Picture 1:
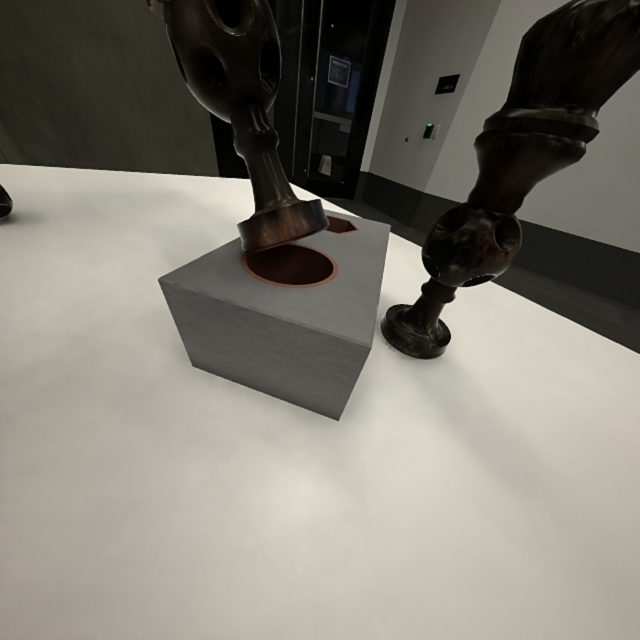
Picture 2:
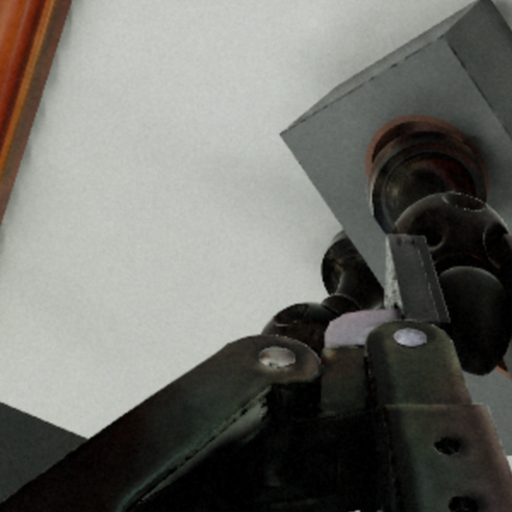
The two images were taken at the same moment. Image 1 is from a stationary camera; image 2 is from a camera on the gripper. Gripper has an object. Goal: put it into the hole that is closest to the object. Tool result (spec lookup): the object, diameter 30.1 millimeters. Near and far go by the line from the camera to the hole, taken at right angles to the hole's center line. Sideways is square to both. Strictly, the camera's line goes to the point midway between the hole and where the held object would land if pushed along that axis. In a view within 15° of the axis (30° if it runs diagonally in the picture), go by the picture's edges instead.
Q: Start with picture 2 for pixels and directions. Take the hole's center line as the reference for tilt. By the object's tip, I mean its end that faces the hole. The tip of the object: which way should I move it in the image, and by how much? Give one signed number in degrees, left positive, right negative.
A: -16°
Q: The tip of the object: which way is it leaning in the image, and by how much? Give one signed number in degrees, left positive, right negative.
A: 16°
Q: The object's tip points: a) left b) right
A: a
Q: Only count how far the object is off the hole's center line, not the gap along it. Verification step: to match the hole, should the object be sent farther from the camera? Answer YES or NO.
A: YES
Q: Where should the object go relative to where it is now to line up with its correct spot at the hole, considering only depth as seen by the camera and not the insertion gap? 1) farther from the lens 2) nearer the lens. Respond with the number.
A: 1
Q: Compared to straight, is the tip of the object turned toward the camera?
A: No
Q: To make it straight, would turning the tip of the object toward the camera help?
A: Yes
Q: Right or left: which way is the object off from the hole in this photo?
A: It's off to the right.
